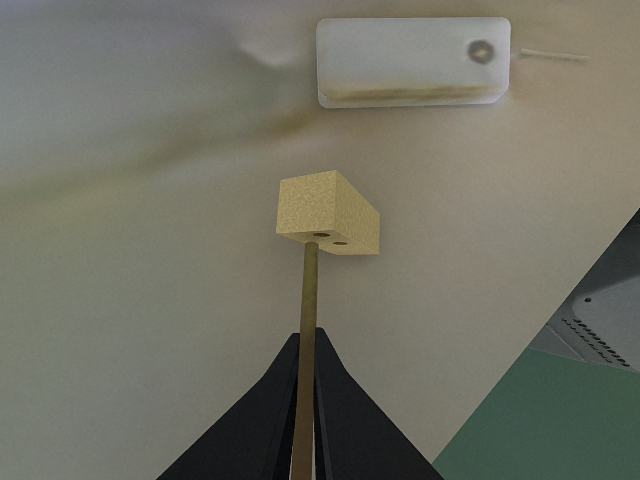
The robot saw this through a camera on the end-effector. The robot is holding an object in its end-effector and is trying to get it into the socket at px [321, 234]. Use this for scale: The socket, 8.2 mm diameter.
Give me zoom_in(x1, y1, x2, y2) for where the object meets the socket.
zoom_in(260, 220, 360, 320)
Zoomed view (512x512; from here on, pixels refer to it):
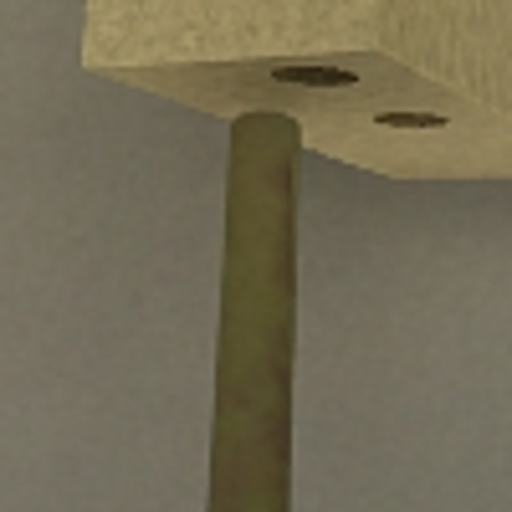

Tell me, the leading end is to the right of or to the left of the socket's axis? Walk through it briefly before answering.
Leading end at [265, 126], socket at [315, 76]
Gap along the axis ≈ 3.4 mm
Pushed straight in, it lands at [267, 92]
Its miss has a component of 46.4 px left
Scale that way ≈ 10.56 px/mm
Offset = 46.4 / 10.56 = 4.4 mm
=> Left

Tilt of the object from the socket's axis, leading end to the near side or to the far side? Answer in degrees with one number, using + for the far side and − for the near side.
19

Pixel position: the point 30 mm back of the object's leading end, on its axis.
[251, 430]

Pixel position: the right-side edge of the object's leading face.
[301, 127]

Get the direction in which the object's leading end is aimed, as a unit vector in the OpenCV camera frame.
[0.02, -0.87, 0.49]

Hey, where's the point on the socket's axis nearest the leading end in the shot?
[313, 112]
